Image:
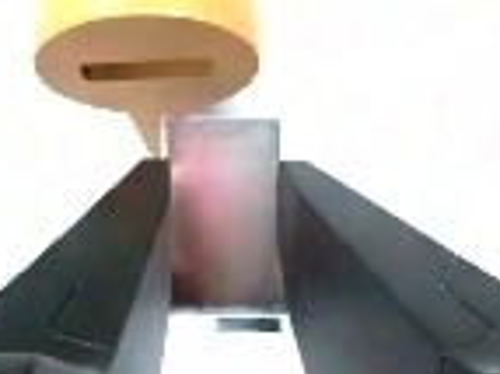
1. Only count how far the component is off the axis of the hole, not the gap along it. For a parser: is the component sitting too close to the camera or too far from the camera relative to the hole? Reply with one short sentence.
It is too far from the camera.
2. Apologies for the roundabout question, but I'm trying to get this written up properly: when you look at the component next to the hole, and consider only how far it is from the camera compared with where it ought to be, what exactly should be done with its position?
Move it closer to the camera
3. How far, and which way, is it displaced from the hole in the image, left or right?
11.1 mm right
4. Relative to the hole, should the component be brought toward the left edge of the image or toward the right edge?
It should be brought toward the left edge.
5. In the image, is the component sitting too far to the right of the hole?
Yes
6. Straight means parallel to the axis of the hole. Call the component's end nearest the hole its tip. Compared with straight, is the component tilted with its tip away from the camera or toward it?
It's tilted with its tip toward the camera.
